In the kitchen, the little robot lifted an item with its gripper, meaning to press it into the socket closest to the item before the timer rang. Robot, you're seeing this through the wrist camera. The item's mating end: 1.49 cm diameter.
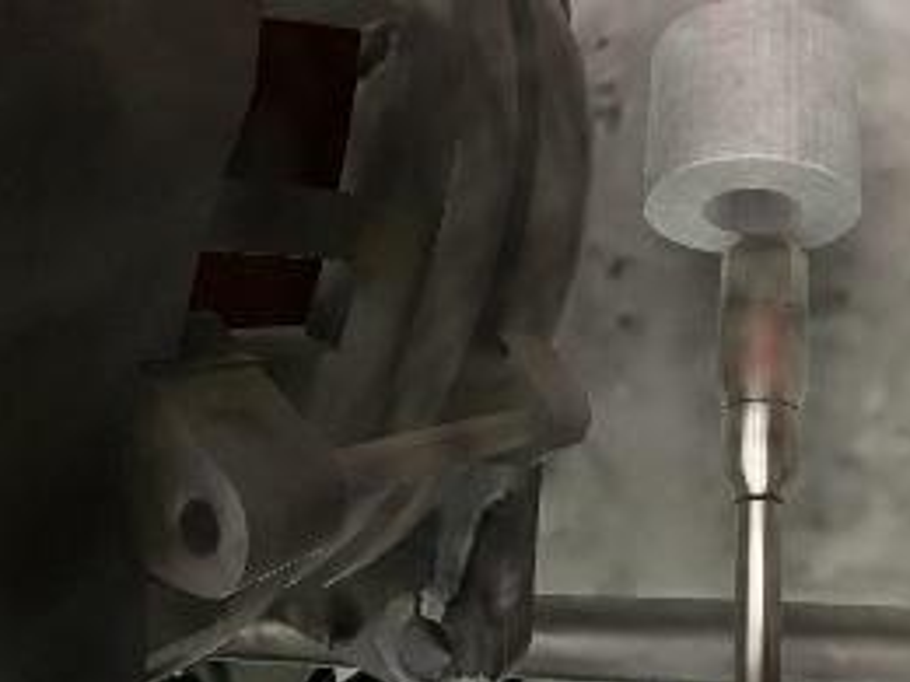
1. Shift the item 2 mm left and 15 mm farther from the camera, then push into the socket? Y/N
No. That move goes the wrong way. Swing the item's tail end 8 degrees farther from the camera, pivoting on its leading end. Move the item 2 mm left and 15 mm closer to the camera. Then guide it straight in.
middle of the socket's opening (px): [751, 212]
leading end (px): [764, 257]
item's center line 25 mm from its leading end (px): [761, 384]
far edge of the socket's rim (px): [752, 233]
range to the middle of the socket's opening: 12.7 cm
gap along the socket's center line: 2 mm
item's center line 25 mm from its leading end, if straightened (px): [764, 390]
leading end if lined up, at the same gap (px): [751, 220]
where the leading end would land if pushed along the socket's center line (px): [764, 250]
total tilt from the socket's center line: 8 degrees
